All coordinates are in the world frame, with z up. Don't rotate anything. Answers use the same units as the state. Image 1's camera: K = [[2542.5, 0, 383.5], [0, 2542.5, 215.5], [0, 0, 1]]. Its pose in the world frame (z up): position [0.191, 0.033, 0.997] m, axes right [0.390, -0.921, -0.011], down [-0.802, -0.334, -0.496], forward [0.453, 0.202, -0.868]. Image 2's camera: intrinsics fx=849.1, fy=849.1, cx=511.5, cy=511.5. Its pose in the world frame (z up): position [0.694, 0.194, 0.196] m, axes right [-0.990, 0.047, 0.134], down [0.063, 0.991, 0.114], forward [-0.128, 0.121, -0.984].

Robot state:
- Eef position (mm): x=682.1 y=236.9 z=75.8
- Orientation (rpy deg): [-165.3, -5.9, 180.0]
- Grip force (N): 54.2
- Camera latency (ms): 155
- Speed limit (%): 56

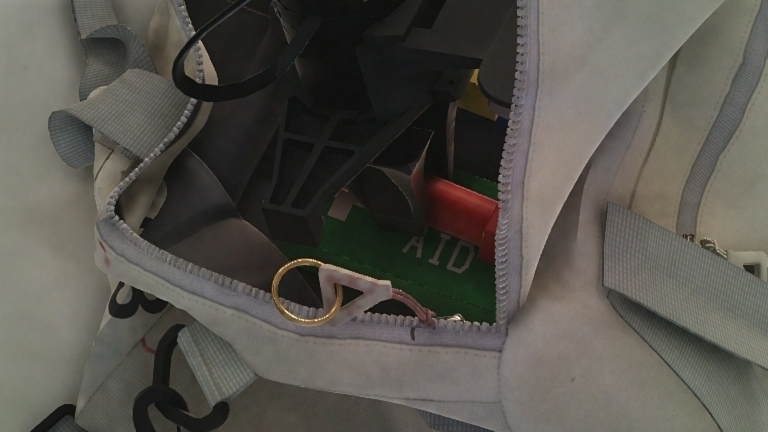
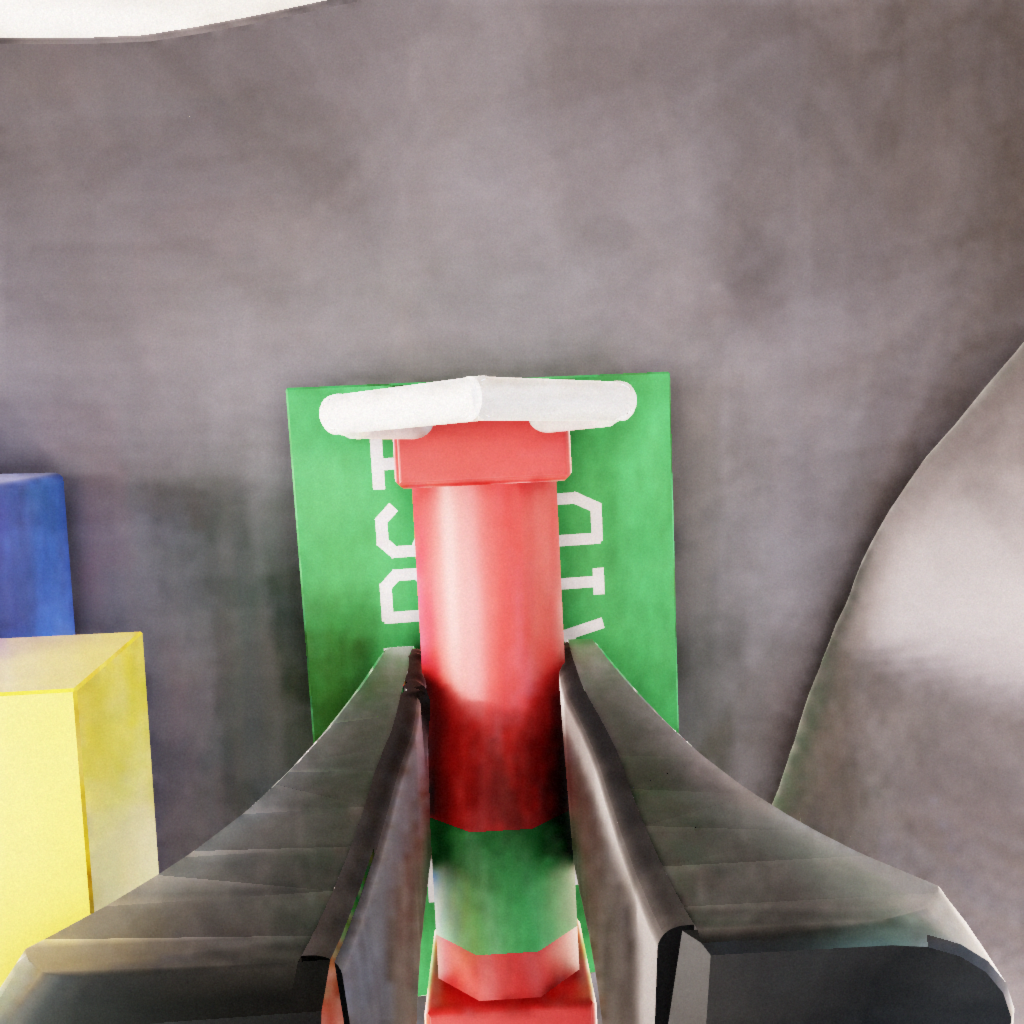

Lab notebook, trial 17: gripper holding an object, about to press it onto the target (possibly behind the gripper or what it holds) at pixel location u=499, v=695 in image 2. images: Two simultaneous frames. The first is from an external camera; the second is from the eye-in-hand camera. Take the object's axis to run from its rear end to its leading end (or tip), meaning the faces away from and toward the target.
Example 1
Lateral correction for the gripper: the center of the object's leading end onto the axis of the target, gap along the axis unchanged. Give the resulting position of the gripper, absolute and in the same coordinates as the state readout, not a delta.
x=681.0 y=237.6 z=75.8
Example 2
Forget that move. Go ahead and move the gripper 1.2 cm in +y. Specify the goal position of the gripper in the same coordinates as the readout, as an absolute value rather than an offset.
x=682.1 y=248.9 z=75.8
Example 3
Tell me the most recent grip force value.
54.2 N
